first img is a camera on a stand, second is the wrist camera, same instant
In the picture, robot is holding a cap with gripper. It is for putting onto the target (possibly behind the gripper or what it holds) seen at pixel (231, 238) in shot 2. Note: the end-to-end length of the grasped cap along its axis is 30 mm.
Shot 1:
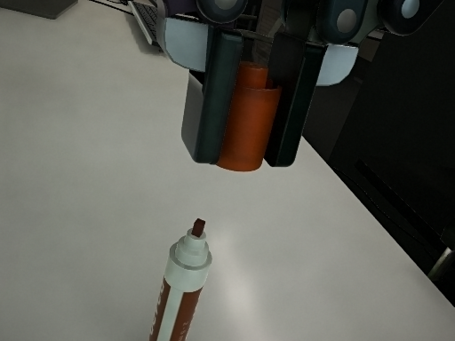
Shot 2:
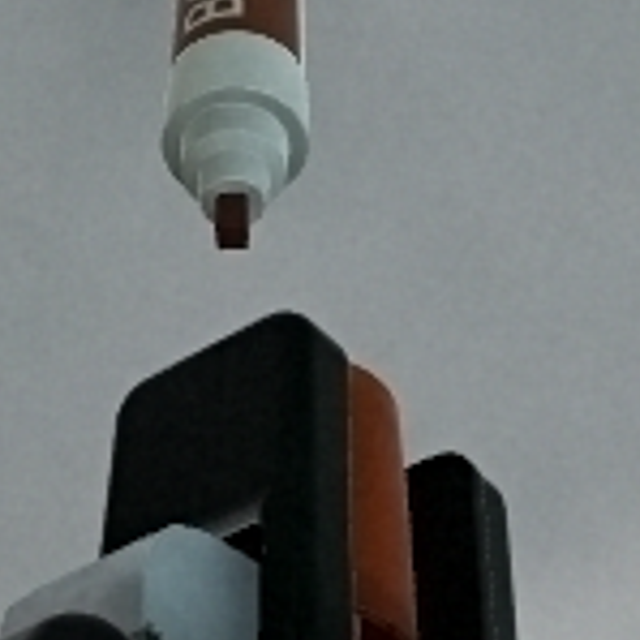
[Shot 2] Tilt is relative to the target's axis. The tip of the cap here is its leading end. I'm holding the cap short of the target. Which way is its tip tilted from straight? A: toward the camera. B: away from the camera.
A
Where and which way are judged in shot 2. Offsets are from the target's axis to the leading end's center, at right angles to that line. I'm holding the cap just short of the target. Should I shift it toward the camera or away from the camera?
I should shift it away from the camera.
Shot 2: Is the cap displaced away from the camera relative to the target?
No
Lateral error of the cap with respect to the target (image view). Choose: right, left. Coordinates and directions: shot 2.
Right
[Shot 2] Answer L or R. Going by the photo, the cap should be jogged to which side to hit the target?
L
